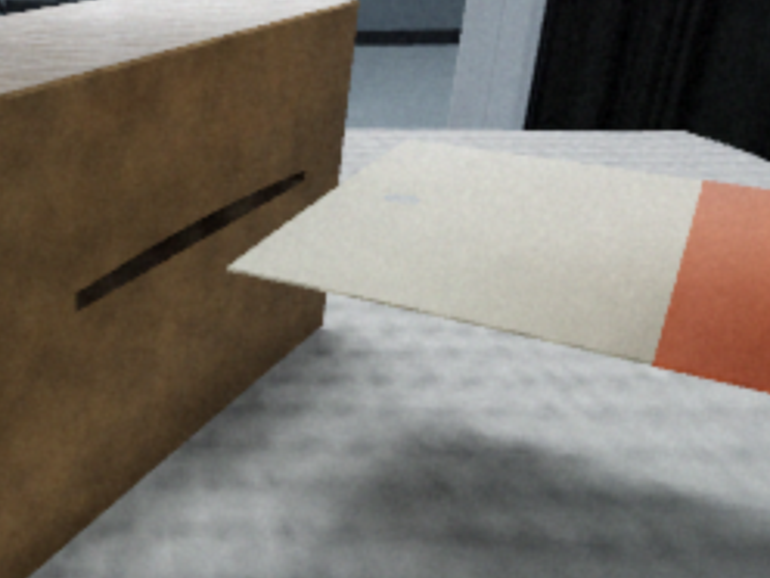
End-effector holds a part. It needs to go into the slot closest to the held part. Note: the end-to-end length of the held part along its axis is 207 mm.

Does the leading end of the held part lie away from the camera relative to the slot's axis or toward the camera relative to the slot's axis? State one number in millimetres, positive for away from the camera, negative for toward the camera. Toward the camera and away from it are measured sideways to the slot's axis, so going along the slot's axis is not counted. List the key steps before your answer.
Leading end at [335, 190], slot at [211, 224]
Gap along the axis ≈ 17.3 mm
Pushed straight in, it lands at [216, 172]
Its miss has a component of 5.2 px toward the camera
Scale that way ≈ 2.96 px/mm
Offset = 5.2 / 2.96 = 1.8 mm
=> -1.8

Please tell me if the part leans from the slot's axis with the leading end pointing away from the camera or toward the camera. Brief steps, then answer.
If it were straight, the part would be seen about 72° from end-on
It's seen about 74° from end-on
Its back end leans 74 - 72 = 2° away from the camera, so its leading end points toward the camera
=> toward

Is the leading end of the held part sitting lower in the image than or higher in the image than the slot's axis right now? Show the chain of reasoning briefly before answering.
Leading end at [335, 190], slot at [211, 224]
Gap along the axis ≈ 17.3 mm
Pushed straight in, it lands at [216, 172]
Its miss has a component of 52.0 px up in the image
Scale that way ≈ 7.0 px/mm
Offset = 52.0 / 7.0 = 7.4 mm
=> higher

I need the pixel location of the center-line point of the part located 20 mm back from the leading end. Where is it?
[498, 220]

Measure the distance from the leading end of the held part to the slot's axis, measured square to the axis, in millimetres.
7.6
